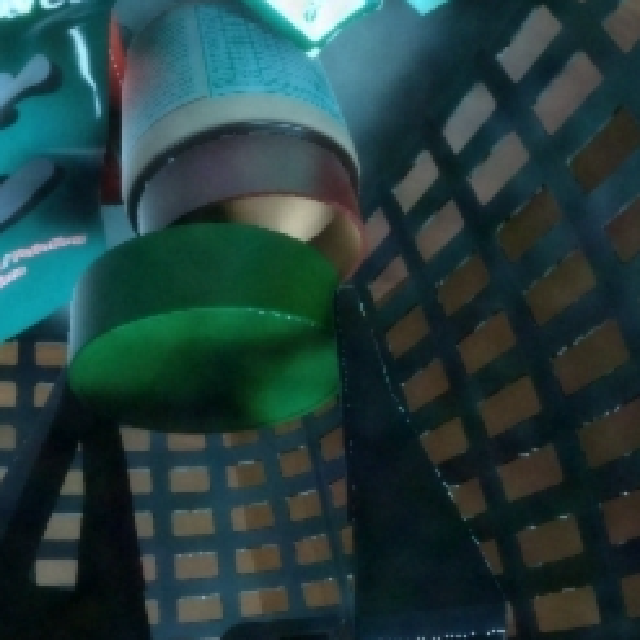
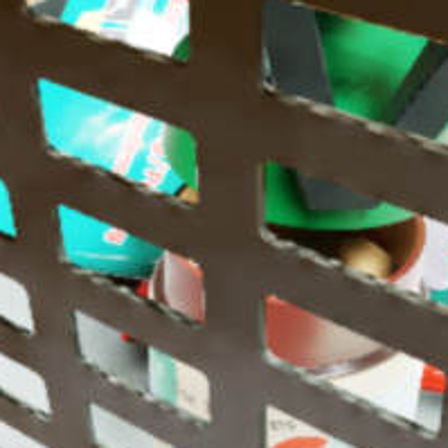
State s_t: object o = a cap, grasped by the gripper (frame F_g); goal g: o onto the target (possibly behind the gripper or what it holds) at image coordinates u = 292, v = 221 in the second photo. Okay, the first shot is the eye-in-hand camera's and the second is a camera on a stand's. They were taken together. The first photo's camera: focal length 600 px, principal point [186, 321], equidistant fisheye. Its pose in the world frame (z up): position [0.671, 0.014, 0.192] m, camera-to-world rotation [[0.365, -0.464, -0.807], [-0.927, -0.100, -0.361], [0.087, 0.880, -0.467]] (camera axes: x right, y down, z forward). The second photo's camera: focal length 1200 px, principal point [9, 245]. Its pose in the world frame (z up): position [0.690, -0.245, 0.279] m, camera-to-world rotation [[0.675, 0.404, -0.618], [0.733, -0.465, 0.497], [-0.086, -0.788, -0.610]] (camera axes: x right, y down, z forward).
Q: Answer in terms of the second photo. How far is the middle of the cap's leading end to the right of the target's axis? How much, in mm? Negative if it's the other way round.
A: +2
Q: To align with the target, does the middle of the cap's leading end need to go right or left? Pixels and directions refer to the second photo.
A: Left
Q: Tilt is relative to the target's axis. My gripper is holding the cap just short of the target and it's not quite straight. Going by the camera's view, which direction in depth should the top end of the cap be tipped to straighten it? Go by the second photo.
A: Toward the camera
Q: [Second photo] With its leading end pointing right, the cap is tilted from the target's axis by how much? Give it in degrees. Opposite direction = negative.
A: -4
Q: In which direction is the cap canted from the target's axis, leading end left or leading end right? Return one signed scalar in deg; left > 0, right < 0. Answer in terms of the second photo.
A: +4
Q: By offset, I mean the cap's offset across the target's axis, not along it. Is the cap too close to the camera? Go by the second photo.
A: No.
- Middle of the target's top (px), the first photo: [256, 265]
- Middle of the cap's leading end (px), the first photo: [207, 310]
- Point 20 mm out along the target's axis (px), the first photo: [267, 334]
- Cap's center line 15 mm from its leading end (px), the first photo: [210, 364]
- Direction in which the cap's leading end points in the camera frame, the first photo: [-0.03, -0.86, 0.52]
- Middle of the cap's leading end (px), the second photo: [305, 147]
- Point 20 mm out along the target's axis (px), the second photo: [297, 149]
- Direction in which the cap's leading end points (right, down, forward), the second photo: [0.01, 0.81, 0.59]
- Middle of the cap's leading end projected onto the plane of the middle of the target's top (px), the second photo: [302, 187]
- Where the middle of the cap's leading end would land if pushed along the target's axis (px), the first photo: [202, 271]
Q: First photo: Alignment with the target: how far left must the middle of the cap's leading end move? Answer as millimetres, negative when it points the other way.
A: -14
